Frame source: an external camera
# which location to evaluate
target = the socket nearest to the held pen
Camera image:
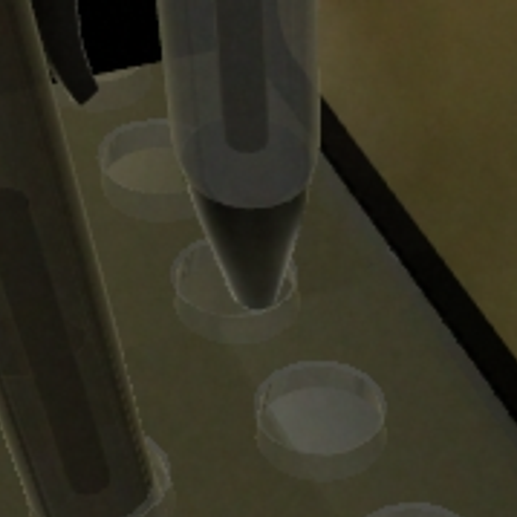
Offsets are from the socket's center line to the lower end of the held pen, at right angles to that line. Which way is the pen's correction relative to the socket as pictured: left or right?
Right
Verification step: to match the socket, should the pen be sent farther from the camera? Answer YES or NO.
YES
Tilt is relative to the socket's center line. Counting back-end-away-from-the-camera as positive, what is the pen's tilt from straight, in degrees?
-6.7 degrees
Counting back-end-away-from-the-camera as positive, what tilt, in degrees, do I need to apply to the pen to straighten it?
6.7 degrees
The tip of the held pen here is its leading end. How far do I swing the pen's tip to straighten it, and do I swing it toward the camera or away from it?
6.7°, toward the camera
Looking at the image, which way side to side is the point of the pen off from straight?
Left
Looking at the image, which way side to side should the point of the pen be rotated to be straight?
Right
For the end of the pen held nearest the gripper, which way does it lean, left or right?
right
